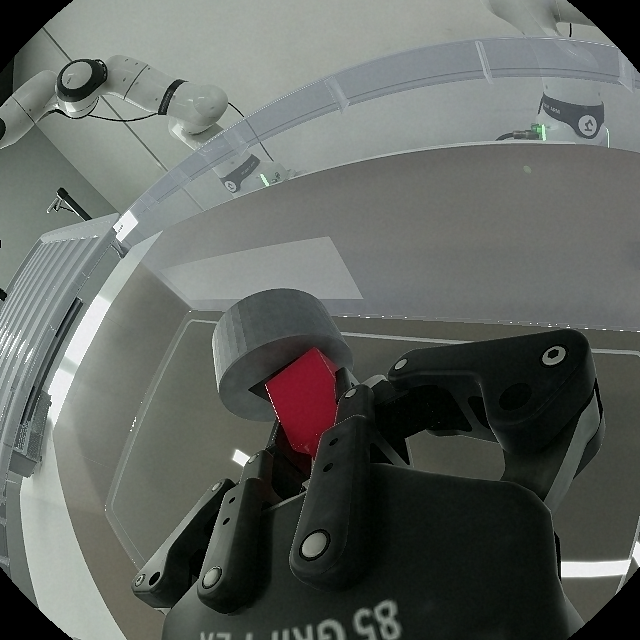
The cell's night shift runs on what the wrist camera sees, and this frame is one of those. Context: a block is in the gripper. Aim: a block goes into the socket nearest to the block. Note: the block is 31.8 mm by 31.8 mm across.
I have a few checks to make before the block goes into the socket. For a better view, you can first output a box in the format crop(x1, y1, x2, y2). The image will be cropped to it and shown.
crop(200, 280, 400, 480)
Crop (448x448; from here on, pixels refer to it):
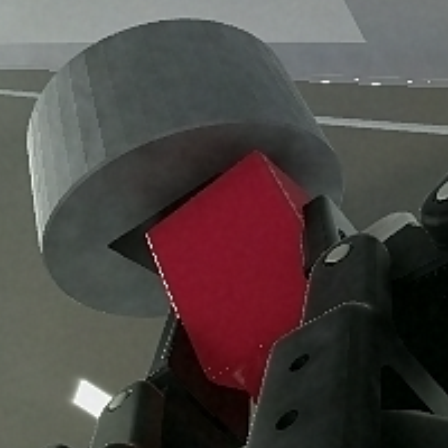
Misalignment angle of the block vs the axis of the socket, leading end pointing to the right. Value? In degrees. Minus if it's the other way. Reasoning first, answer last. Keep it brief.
Leading end at [236, 218]
30 mm back along its center line: [290, 324]
If it were straight, that would be at [282, 328]
The difference has a component of 9.9 px to the right
At about 4.86 px/mm, that's 9.9 / 4.86 = 2.0 mm
Its rear end leans asin(2.0 / 30) = 4° that way, so its leading end points to the left
So: -4
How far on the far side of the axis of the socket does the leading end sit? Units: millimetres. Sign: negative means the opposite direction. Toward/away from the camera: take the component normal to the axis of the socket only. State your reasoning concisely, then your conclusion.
Leading end at [236, 218], socket at [200, 236]
Gap along the axis ≈ 4.0 mm
Pushed straight in, it lands at [230, 205]
Its miss has a component of 18.5 px nearer to the camera
Scale that way ≈ 2.35 px/mm
Offset = 18.5 / 2.35 = 7.9 mm
So: -7.9
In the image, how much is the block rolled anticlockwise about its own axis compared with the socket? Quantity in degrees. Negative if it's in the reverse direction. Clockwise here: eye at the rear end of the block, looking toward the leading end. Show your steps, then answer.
Across its leading end, its midline runs from [184, 256] to [290, 178]
Matched to the socket, that would run from [183, 256] to [291, 179]
So it's rolled about 1° anticlockwise
So: 1
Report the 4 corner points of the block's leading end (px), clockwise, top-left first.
[142, 234], [256, 148], [318, 203], [219, 275]
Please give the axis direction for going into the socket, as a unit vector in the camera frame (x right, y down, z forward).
[-0.34, -0.64, 0.69]
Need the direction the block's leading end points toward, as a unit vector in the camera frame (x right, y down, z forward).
[-0.40, -0.61, 0.68]
